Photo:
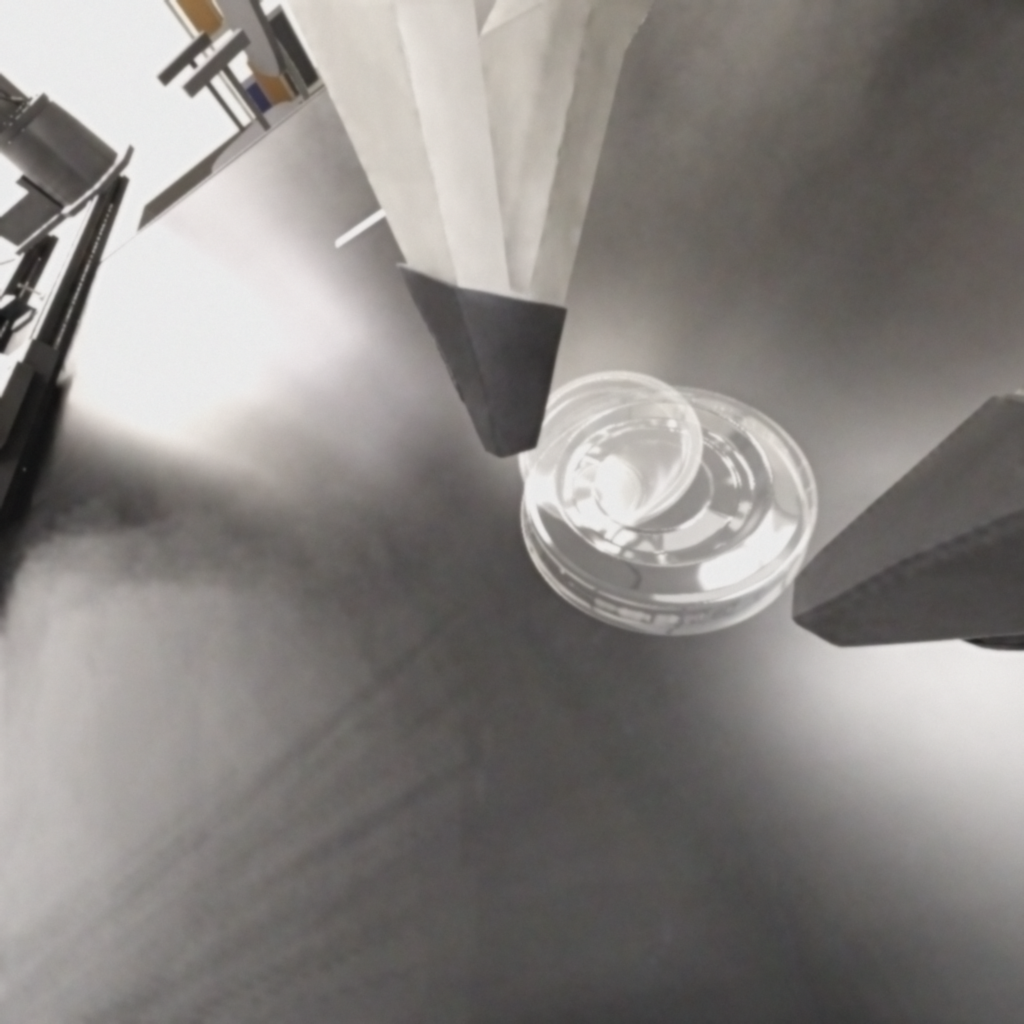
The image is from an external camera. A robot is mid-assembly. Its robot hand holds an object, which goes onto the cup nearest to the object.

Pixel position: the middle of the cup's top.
(602, 442)
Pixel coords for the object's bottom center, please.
(646, 497)
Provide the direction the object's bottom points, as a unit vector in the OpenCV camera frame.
[0.26, 0.48, 0.84]
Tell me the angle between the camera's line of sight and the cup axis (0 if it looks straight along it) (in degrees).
30
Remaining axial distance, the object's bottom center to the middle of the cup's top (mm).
12.2 mm
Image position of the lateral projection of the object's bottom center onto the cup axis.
(601, 413)
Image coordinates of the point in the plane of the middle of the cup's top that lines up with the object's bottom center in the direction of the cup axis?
(640, 516)
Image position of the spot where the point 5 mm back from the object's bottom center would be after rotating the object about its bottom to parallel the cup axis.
(649, 487)
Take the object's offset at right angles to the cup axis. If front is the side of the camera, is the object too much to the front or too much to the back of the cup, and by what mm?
Too much to the front, 18.5 mm.
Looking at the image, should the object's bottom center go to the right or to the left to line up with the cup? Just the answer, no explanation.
left
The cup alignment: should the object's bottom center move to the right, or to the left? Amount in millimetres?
9.7 mm left
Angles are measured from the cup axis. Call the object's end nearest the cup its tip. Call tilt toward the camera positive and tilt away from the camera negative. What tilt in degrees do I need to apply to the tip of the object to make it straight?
-11°
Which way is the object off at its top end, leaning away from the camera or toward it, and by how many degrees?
Away from the camera, 11°
